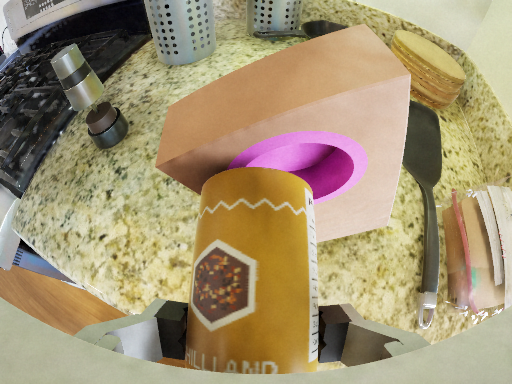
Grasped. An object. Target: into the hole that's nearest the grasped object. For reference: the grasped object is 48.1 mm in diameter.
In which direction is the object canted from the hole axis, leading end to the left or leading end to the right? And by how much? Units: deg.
5 degrees right
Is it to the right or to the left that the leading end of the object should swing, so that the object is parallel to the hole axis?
Left
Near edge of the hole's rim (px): (298, 143)
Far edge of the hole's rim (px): (296, 203)
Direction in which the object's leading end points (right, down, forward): [0.03, -0.89, 0.46]
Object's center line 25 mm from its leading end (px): (255, 253)
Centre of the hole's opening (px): (297, 179)
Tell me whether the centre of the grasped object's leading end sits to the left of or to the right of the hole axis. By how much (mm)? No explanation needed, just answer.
18.7 mm left
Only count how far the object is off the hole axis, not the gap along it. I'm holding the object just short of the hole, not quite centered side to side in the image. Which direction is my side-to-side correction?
Rightward.
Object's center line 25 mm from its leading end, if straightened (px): (261, 253)
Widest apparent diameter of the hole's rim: 116 px
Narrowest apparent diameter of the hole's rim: 59 px
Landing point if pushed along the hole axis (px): (256, 185)
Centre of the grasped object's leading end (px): (257, 196)
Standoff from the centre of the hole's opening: 6.0 mm
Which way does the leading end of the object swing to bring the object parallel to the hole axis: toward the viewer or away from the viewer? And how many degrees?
1 degree toward
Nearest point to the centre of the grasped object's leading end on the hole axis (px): (299, 191)
